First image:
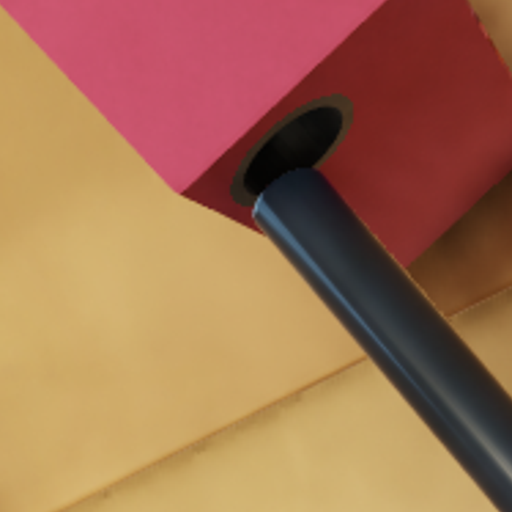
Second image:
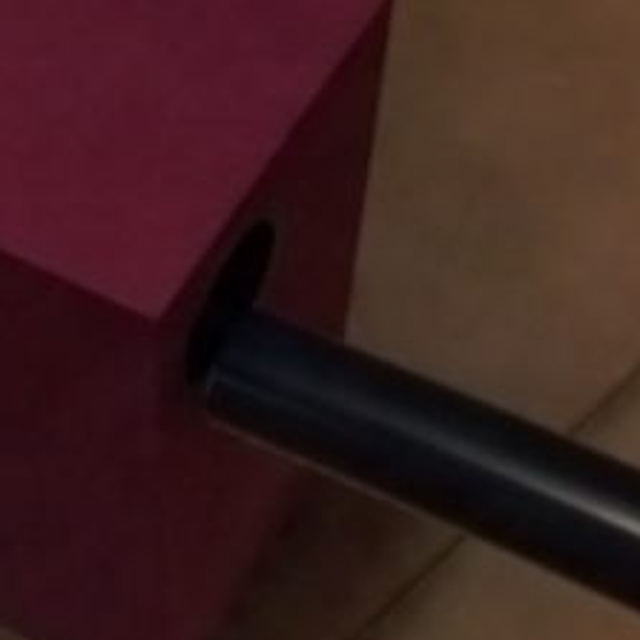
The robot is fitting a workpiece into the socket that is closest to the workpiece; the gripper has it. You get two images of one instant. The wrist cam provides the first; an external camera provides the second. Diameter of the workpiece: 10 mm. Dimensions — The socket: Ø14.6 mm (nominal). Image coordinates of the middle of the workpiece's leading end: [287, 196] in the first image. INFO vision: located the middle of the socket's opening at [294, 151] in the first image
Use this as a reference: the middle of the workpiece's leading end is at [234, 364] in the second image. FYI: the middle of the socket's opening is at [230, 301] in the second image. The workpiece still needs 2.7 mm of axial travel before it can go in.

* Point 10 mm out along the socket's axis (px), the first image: [353, 216]
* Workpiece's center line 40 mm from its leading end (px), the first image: [500, 448]
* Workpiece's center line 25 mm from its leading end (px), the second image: [522, 488]
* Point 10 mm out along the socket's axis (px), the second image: [343, 355]
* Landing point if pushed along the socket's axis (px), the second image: [203, 350]
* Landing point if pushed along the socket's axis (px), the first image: [271, 178]

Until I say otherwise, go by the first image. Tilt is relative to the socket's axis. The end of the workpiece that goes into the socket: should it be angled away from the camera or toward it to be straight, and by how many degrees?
Toward the camera, 9°

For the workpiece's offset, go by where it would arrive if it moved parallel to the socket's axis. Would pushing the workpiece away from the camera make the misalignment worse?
Yes

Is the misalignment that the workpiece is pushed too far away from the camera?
Yes

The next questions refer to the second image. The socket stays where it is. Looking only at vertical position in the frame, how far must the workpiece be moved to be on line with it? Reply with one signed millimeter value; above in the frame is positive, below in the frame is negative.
+4 mm

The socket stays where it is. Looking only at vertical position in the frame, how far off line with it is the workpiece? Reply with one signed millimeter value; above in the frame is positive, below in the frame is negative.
-4 mm
